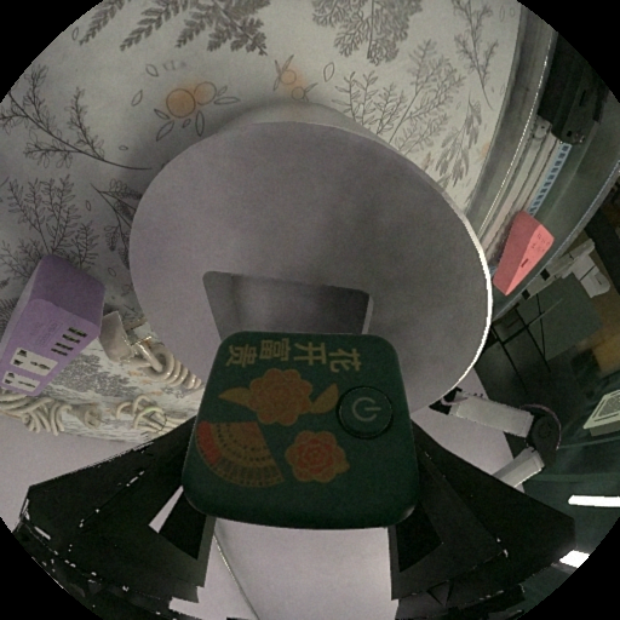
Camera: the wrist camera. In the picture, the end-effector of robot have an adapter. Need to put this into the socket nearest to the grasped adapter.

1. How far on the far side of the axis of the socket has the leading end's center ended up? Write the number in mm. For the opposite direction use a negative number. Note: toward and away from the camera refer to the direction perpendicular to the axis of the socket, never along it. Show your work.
Leading end at [308, 375], socket at [284, 343]
Gap along the axis ≈ 4.8 mm
Pushed straight in, it lands at [311, 365]
Its miss has a component of 13.4 px away from the camera
Scale that way ≈ 1.52 px/mm
Offset = 13.4 / 1.52 = 8.8 mm
Answer: 8.8
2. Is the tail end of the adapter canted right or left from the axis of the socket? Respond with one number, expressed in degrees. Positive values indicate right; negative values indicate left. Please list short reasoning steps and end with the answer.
Leading end at [308, 375]
50 mm back along its center line: [301, 504]
If it were straight, that would be at [273, 499]
The difference has a component of 28.0 px right
At about 3.22 px/mm, that's 28.0 / 3.22 = 8.7 mm
Its tail end leans asin(8.7 / 50) = 10° that way, so its leading end points left
Answer: 10
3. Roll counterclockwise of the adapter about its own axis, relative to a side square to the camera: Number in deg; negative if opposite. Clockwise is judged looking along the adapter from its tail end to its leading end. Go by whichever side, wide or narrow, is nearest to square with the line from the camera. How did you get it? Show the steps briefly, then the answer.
Across its leading end, its midline runs from [248, 371] to [369, 375]
Square to the camera, that would run from [248, 370] to [368, 377]
So it's rolled about 2° counterclockwise
Answer: 2
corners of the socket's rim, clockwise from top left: [199, 269], [376, 292], [350, 395], [231, 371]
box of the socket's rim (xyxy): [199, 269, 376, 395]
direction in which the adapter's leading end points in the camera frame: [0.04, -0.68, 0.73]
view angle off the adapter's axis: 58°
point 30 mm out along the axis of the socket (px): [258, 411]
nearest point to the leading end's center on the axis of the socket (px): [281, 352]
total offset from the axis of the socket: 15.5 mm
